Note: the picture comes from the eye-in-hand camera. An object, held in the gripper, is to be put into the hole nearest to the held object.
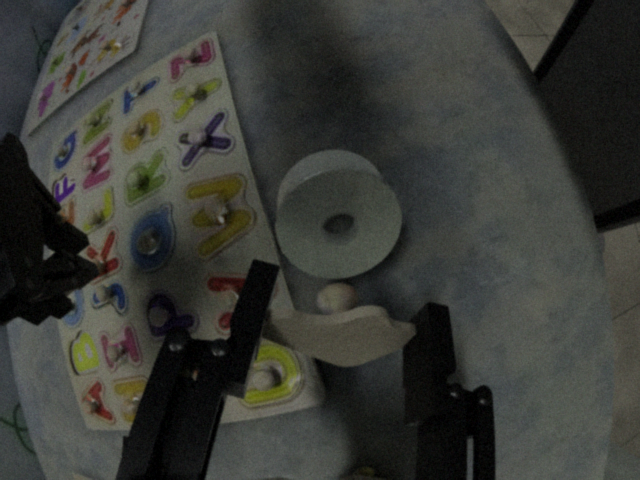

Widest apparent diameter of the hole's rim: 38 px
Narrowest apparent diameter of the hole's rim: 32 px
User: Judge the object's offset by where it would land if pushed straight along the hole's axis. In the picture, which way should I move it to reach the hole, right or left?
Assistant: right
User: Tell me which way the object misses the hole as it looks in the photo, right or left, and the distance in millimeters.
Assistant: Left, 6 millimeters
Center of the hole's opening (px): (340, 229)
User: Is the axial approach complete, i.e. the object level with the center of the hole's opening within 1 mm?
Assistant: No
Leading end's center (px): (336, 289)
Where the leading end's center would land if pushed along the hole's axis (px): (325, 231)
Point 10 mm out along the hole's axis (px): (344, 243)
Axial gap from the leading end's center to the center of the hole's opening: 34 mm
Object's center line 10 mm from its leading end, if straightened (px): (340, 313)
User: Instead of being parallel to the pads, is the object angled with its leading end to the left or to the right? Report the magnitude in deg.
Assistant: Left, 12°
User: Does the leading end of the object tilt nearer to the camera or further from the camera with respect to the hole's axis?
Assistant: Nearer
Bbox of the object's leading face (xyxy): [318, 279, 353, 299]
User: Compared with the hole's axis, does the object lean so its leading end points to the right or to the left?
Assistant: Right
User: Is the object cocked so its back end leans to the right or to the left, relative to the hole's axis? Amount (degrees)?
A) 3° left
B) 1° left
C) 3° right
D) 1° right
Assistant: A
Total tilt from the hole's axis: 13°
